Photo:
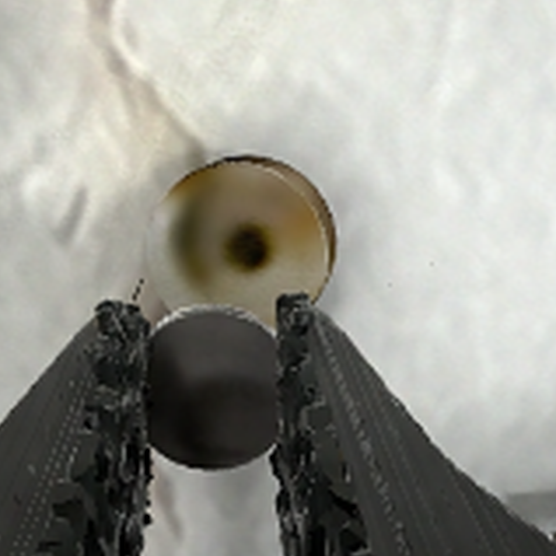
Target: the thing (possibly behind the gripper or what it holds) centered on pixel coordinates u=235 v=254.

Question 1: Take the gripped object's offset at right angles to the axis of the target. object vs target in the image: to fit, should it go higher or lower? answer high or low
high
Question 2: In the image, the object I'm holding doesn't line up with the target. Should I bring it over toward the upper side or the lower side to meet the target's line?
upper
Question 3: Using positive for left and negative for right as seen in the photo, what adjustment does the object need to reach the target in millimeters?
+3.6 mm
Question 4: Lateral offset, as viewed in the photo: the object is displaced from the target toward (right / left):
Right
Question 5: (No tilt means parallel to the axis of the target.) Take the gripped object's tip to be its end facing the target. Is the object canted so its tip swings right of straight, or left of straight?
Left
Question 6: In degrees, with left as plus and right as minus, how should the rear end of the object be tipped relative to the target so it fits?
+14°
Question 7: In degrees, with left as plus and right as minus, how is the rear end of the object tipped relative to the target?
-14°
